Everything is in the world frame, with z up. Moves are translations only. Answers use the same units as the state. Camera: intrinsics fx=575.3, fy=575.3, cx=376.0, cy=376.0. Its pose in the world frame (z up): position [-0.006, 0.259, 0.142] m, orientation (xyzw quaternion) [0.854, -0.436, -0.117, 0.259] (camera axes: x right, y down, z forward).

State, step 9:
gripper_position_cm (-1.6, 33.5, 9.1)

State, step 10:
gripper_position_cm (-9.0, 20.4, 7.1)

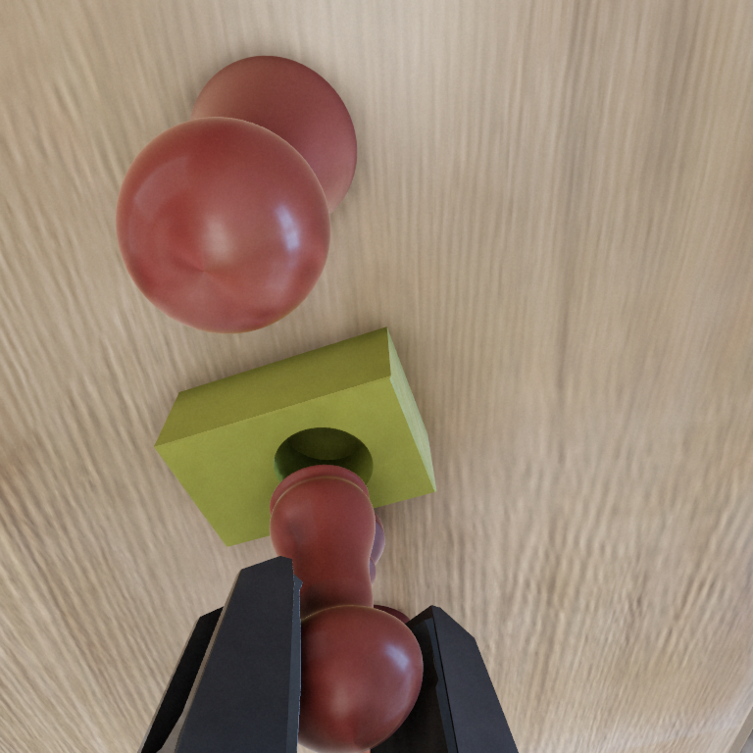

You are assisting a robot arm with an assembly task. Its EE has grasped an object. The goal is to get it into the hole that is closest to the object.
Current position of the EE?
(-9.0, 20.4, 7.1)

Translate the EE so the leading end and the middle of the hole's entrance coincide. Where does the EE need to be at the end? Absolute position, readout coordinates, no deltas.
(-9.0, 20.4, 5.8)

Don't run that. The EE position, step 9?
(-1.6, 33.5, 9.1)

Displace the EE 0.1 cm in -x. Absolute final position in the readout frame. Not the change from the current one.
(-9.1, 20.4, 7.1)
